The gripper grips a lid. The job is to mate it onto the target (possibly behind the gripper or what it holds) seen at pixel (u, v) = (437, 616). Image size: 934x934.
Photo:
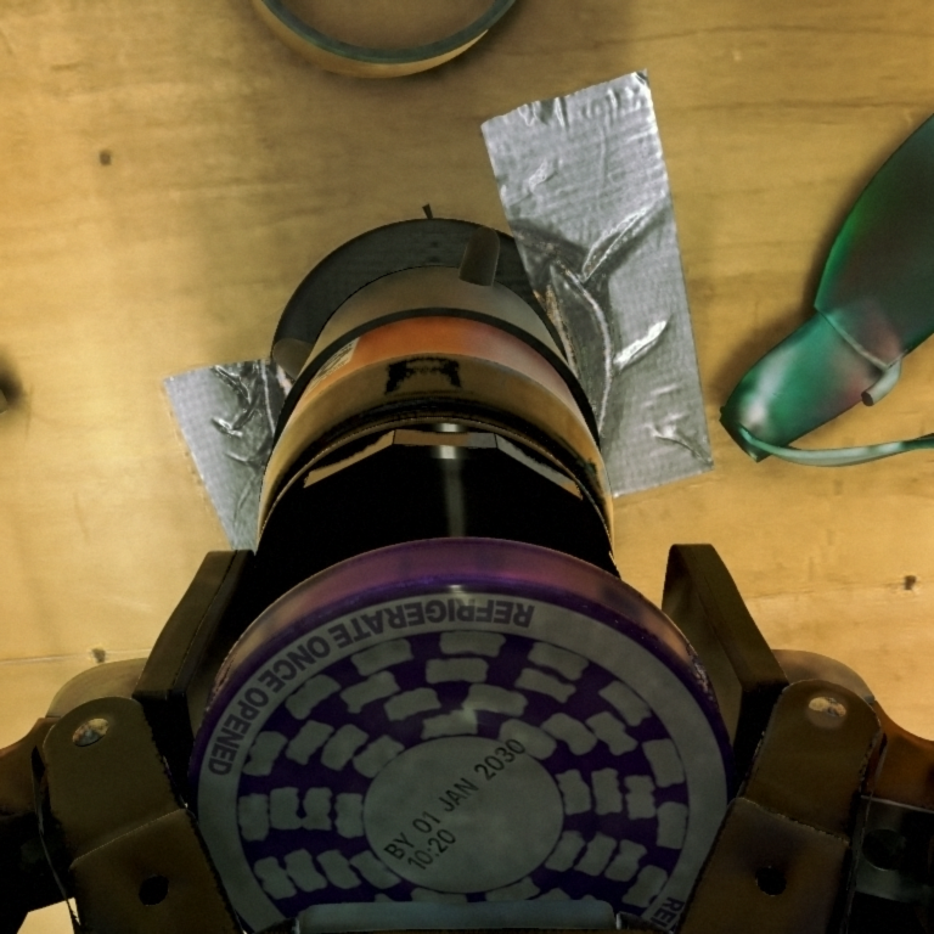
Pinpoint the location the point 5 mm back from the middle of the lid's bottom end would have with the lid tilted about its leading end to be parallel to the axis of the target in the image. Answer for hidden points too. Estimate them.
[463, 799]
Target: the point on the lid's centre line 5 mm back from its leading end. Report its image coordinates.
[462, 798]
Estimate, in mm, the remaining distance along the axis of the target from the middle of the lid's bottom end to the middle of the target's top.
29.4 mm
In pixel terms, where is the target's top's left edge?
[253, 619]
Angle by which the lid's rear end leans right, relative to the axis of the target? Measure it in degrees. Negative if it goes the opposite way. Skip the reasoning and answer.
-1
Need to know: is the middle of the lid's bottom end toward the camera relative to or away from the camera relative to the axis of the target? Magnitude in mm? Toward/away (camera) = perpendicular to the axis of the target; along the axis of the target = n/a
away, 4.9 mm
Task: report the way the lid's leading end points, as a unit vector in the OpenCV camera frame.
[-0.01, -0.34, 0.94]
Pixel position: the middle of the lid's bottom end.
[462, 770]
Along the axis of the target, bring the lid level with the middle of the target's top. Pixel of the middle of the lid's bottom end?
[458, 641]
